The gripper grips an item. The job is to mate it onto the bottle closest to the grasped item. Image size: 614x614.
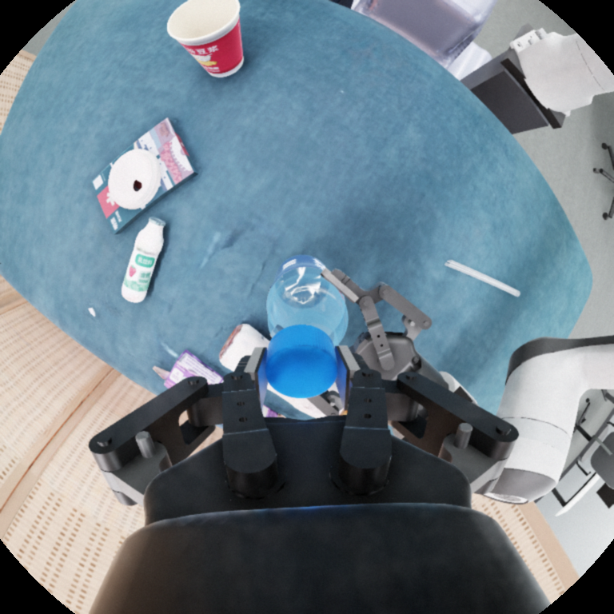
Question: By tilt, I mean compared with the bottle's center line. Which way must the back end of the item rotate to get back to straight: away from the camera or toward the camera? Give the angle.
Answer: Toward the camera, 9°
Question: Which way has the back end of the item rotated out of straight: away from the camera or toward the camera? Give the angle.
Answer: Away from the camera, 9°
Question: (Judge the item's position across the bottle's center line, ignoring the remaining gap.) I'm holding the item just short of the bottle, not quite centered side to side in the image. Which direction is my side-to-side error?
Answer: Leftward.
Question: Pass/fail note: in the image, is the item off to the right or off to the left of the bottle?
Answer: Off to the left
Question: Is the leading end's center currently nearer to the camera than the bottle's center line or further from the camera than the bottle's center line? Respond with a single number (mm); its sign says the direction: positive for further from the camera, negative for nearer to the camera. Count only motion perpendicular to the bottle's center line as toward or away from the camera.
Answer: -0.8
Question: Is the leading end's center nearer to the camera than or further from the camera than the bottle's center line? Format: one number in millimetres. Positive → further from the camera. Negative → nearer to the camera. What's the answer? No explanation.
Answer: -0.8
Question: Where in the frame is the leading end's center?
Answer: (301, 352)
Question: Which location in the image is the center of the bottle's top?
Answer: (312, 348)
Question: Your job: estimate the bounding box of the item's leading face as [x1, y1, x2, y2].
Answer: [267, 324, 334, 377]
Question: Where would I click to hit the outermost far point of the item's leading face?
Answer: (304, 377)
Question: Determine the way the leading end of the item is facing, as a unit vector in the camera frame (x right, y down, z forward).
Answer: [-0.04, -0.47, 0.88]
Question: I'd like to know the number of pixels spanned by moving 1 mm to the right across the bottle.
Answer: 1.6
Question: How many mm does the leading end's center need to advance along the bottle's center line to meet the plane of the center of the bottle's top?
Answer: 5.6 mm
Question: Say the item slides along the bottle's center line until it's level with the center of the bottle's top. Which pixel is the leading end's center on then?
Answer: (300, 348)
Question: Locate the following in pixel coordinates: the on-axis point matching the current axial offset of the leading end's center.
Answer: (312, 352)
